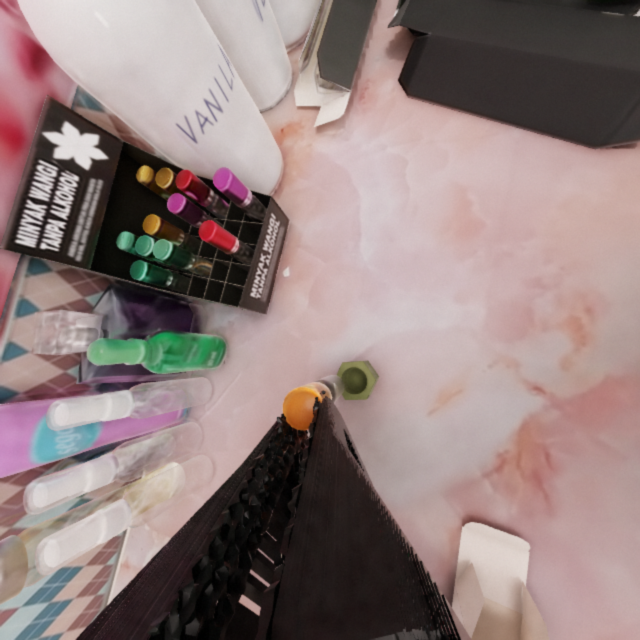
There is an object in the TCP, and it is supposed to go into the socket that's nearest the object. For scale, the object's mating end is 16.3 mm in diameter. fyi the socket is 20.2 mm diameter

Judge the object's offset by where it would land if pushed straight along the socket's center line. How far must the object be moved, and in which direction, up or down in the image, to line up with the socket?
3 mm up
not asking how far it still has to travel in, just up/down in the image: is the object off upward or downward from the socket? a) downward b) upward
a
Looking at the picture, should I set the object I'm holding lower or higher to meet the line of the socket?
higher
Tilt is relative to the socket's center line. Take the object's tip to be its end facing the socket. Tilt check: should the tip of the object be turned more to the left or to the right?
right
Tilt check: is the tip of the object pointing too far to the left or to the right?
left
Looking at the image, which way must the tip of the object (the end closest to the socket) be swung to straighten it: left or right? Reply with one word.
right
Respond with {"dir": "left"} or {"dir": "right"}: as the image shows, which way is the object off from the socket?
{"dir": "left"}
